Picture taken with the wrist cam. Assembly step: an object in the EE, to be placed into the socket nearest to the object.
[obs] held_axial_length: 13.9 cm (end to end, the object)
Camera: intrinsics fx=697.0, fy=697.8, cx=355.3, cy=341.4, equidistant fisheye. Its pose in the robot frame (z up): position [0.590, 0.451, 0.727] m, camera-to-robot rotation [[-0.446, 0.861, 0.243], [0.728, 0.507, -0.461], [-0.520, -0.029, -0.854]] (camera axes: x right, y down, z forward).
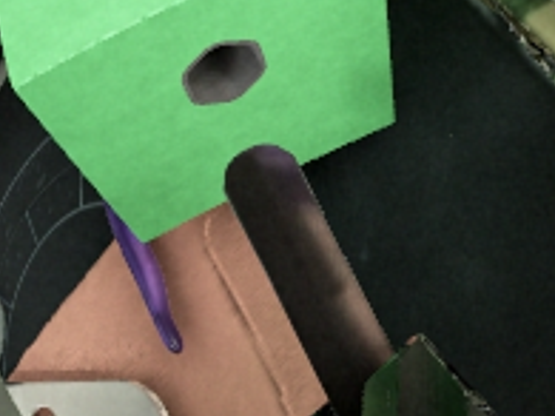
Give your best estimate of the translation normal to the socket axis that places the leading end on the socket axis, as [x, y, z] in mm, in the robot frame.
[-3.0, 1.6, -1.9]
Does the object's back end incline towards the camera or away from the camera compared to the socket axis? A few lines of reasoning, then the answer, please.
If it were straight, the object would be seen about 56° from end-on
It's seen about 50° from end-on
Its back end leans 56 - 50 = 6° towards the camera, so its leading end points away from the camera
So: towards
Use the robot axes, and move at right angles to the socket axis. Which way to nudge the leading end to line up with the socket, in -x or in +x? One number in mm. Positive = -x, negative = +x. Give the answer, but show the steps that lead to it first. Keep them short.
Move right ≈ 3.9 mm, along [-0.79, 0.41, -0.45]
Move away from the camera ≈ 0.1 mm, along [0.40, -0.21, -0.89]
x: 3.9 × -0.79 + 0.1 × 0.4 = -3.0 mm
So: +3.0
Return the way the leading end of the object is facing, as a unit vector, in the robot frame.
[-0.42, -0.90, -0.10]
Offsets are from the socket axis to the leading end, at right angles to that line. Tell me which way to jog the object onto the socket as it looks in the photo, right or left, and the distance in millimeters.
Right, 3.9 millimeters
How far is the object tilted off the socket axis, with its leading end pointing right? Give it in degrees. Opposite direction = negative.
0
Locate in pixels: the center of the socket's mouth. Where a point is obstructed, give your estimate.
(224, 73)
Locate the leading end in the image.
(254, 164)
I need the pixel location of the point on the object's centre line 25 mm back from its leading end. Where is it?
(293, 242)
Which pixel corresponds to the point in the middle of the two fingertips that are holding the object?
(380, 376)
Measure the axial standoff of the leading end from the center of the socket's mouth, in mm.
30.5
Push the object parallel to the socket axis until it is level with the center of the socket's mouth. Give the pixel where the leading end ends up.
(211, 80)
